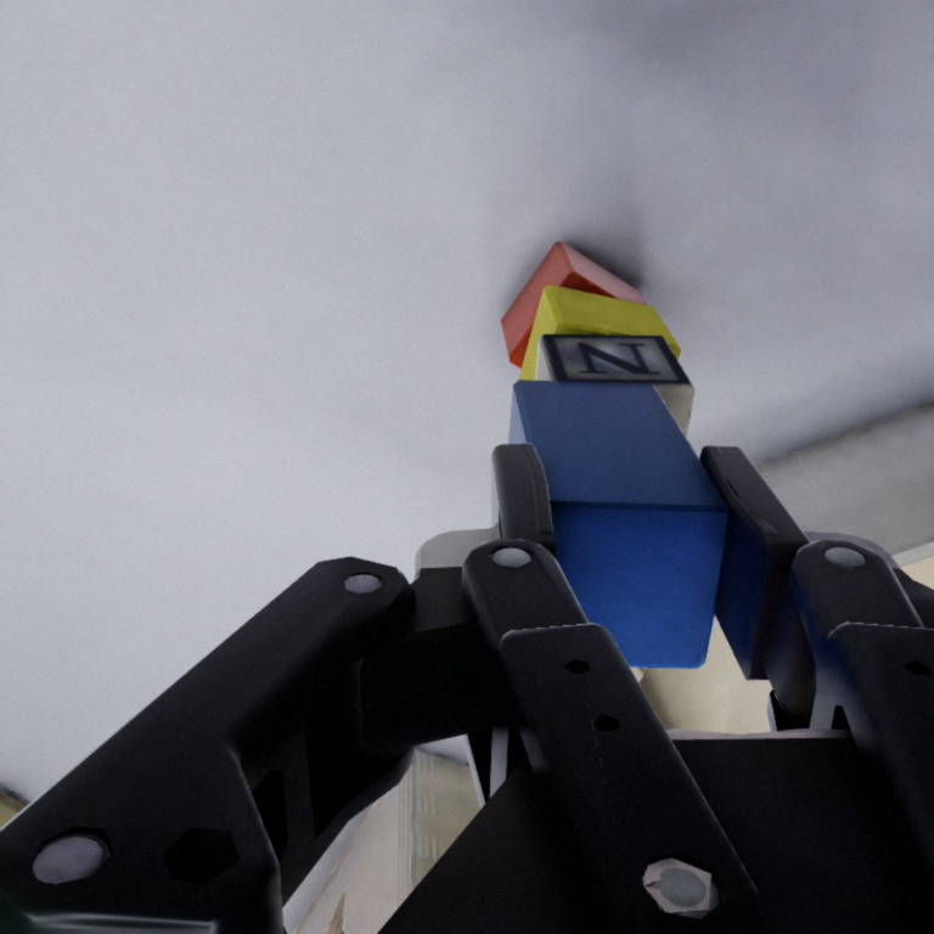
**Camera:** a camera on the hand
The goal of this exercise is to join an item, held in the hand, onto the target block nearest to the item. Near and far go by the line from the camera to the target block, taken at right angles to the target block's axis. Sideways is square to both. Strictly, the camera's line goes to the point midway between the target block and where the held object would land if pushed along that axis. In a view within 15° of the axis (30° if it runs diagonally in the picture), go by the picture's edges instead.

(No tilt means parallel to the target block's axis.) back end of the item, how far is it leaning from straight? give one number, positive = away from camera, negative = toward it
-5°
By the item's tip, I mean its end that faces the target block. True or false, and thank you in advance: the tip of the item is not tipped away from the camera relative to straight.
False
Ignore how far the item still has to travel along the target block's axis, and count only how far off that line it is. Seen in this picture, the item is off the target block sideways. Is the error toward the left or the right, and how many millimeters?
Toward the left, 7.8 mm
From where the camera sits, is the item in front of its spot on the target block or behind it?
in front
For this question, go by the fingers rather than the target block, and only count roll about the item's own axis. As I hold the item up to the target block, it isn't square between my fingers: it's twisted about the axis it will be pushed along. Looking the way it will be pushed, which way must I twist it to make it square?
Counterclockwise
